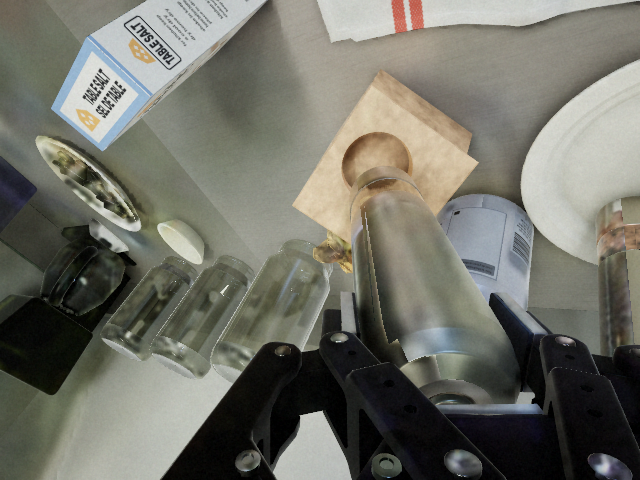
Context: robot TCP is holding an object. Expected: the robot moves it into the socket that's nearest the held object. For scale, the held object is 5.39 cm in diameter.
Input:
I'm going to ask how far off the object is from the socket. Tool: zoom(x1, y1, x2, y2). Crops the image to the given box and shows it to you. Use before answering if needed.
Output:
zoom(270, 110, 550, 390)
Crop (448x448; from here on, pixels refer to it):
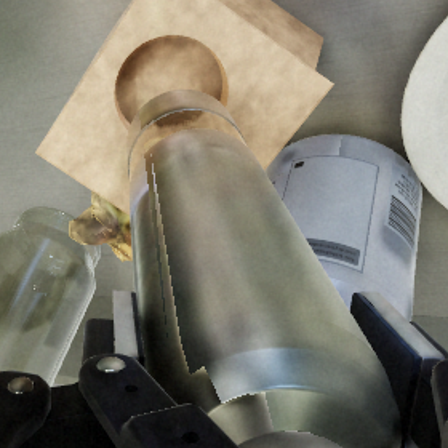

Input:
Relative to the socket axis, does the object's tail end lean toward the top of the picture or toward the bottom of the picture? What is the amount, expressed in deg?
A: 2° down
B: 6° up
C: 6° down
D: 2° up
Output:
C

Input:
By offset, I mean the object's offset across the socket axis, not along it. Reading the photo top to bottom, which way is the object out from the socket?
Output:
Toward the bottom

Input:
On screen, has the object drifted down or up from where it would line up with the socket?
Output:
Down
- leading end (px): (180, 141)
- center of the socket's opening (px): (170, 93)
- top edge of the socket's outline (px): (173, 34)
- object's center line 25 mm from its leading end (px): (186, 158)
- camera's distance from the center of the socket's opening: 32.2 cm

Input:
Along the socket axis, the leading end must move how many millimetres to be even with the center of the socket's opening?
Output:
Can't tell exactly when looking along the axis: about 0 to 17 mm. A side view would help.
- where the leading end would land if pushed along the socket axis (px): (179, 137)
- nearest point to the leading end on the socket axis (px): (172, 96)
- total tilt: 6°
